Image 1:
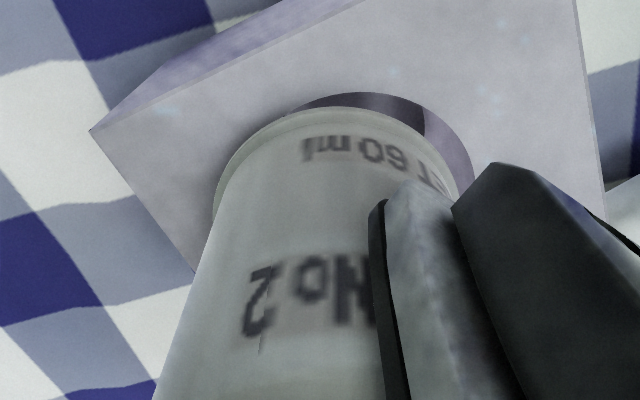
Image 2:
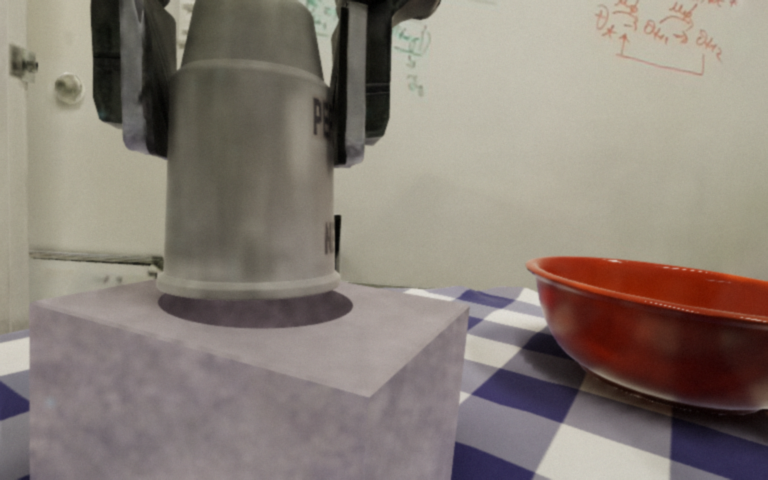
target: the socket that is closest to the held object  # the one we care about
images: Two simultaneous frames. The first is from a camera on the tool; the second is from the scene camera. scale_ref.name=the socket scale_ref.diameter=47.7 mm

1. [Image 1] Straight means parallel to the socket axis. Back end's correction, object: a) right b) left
a

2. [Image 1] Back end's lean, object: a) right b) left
b

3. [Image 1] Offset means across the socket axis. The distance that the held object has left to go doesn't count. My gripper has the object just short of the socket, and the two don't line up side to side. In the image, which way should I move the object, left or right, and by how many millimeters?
Right, 4.0 mm
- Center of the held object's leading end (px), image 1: [335, 222]
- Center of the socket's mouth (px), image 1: [354, 212]
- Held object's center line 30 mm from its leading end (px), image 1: [338, 345]
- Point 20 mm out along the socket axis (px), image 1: [370, 276]
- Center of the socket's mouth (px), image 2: [260, 299]
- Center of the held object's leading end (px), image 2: [253, 283]
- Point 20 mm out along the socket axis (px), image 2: [264, 222]
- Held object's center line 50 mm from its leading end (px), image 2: [255, 89]
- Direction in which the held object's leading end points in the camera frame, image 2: [-0.03, 1.00, 0.07]
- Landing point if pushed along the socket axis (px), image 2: [252, 295]
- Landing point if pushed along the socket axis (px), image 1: [334, 213]

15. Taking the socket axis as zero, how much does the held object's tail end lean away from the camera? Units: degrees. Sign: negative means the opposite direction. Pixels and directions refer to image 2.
3
